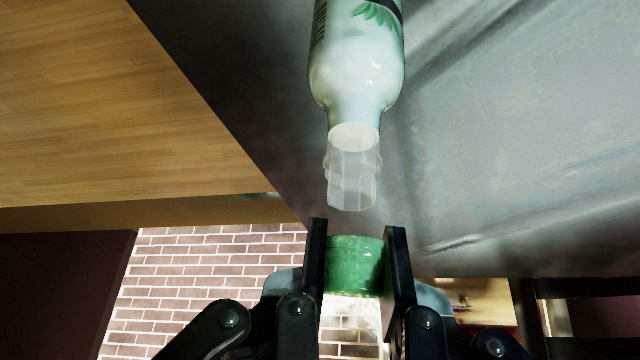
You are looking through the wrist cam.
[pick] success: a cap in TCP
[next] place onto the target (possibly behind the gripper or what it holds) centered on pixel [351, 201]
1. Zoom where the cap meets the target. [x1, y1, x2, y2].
[240, 120, 430, 310]
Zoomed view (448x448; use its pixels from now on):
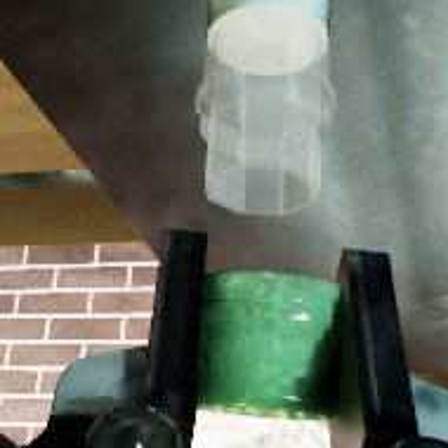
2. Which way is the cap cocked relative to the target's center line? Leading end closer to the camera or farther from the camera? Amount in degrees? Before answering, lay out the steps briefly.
Leading end at [268, 286]
10 mm back along its center line: [265, 349]
If it were straight, that would be at [266, 347]
The difference has a component of 3.4 px farther from the camera
At about 1.91 px/mm, that's 3.4 / 1.91 = 1.8 mm
Its back end leans asin(1.8 / 10) = 10° that way, so its leading end points closer to the camera
Answer: Closer, 10°
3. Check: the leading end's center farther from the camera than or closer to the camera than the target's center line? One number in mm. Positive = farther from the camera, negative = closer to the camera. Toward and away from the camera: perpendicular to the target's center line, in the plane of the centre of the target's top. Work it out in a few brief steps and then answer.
Leading end at [268, 286], target at [261, 191]
Gap along the axis ≈ 18.3 mm
Pushed straight on, it lands at [271, 185]
Its miss has a component of 5.9 px closer to the camera
Scale that way ≈ 2.6 px/mm
Offset = 5.9 / 2.6 = 2.3 mm
Answer: -2.3
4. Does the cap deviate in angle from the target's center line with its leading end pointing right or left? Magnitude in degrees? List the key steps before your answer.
Leading end at [268, 286]
10 mm back along its center line: [265, 349]
If it were straight, that would be at [266, 347]
The difference has a component of 1.6 px left
At about 6.39 px/mm, that's 1.6 / 6.39 = 0.3 mm
Its back end leans asin(0.3 / 10) = 2° that way, so its leading end points right
Answer: Right, 2°
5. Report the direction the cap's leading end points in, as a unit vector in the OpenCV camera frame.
[0.08, -0.94, 0.32]
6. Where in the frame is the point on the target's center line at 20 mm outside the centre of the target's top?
[258, 301]
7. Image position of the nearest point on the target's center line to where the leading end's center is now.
[258, 291]
